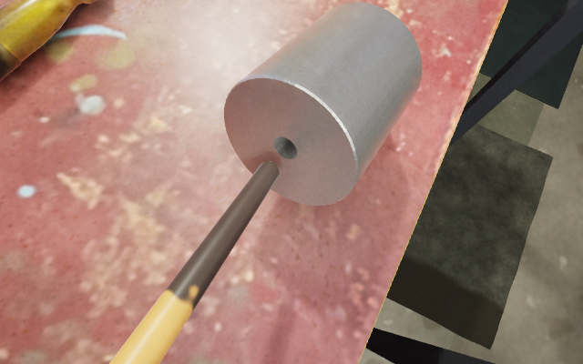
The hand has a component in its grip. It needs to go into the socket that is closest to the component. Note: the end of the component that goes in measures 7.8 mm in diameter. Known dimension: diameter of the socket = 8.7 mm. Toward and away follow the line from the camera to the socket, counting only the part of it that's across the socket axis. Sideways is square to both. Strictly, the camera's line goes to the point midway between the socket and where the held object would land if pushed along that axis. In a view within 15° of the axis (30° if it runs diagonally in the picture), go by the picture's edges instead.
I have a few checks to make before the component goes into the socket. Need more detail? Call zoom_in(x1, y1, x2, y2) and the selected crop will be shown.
zoom_in(210, 110, 330, 230)
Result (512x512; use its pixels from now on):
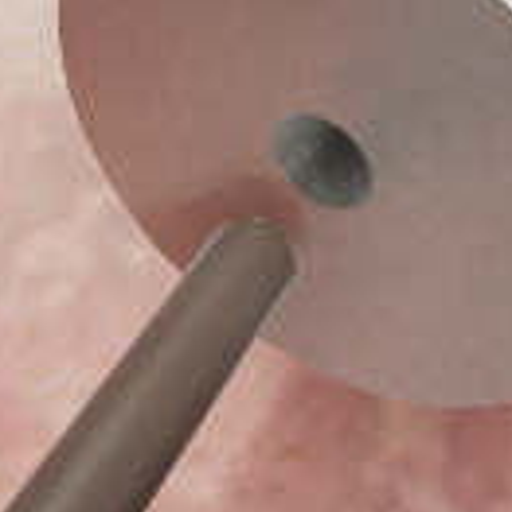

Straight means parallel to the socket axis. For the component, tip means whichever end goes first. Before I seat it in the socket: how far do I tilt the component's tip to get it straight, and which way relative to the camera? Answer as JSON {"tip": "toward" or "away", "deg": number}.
{"tip": "toward", "deg": 4}

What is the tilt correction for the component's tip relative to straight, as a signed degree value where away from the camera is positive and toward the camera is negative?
-4°

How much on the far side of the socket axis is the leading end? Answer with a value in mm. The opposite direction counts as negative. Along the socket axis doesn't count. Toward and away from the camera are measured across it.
+5.7

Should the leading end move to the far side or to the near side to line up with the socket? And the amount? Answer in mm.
5.7 mm to the near side

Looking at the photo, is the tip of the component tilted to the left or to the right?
To the left.
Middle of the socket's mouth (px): (321, 162)
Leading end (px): (267, 238)
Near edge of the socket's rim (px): (347, 134)
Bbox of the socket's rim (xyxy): [270, 113, 372, 210]
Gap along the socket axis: 4.4 mm
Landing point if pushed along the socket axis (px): (298, 204)
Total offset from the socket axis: 5.7 mm
